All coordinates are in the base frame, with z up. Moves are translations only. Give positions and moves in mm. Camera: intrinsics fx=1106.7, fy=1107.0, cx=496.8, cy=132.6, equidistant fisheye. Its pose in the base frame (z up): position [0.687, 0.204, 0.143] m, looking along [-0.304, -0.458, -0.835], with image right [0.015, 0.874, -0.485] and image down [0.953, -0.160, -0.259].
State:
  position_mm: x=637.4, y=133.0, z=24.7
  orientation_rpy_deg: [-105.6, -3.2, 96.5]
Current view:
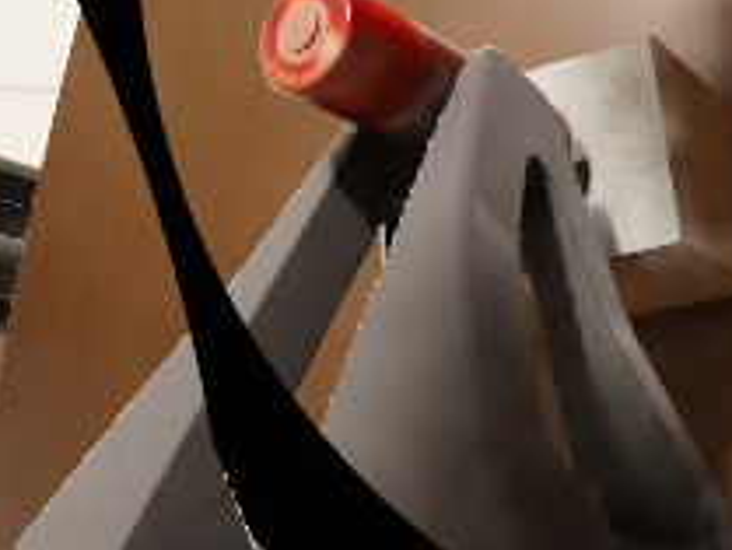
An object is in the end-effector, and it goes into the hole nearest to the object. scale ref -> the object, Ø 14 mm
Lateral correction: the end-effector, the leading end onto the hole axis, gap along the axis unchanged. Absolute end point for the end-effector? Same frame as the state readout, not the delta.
x=640.5, y=130.7, z=24.7
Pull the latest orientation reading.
[-105.6, -3.2, 96.5]
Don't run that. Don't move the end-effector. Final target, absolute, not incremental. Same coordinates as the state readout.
x=637.4, y=133.0, z=24.7
